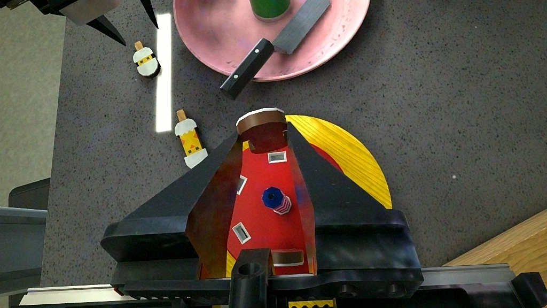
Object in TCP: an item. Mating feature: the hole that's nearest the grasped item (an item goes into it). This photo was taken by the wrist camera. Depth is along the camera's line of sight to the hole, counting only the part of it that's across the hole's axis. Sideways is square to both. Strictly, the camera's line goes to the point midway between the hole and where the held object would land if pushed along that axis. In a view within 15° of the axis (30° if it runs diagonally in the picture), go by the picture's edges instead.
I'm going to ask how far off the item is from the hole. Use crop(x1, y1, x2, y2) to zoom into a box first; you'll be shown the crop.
crop(230, 90, 330, 190)
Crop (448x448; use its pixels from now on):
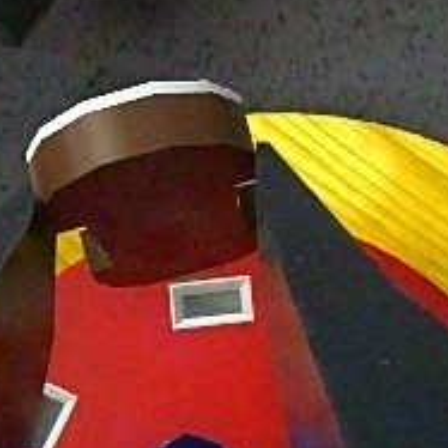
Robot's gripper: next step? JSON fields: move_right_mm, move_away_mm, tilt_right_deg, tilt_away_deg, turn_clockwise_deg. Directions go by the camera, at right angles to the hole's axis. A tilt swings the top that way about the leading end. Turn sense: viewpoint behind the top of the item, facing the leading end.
{"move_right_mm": 0.0, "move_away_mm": -0.4, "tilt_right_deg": 0, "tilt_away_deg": 2, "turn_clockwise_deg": 9}
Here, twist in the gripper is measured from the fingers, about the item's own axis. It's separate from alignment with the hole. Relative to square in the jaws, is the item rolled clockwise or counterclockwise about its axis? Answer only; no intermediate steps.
Counterclockwise
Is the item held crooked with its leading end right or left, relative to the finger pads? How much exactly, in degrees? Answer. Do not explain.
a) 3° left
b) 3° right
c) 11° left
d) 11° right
b
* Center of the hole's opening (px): (211, 302)
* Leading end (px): (197, 273)
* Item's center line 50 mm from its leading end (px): (152, 179)
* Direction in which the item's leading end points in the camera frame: [0.11, 0.22, 0.97]
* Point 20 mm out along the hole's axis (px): (196, 271)
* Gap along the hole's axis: 17.6 mm
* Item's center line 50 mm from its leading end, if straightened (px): (147, 168)
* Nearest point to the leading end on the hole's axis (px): (198, 275)
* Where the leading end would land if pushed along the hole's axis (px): (210, 300)
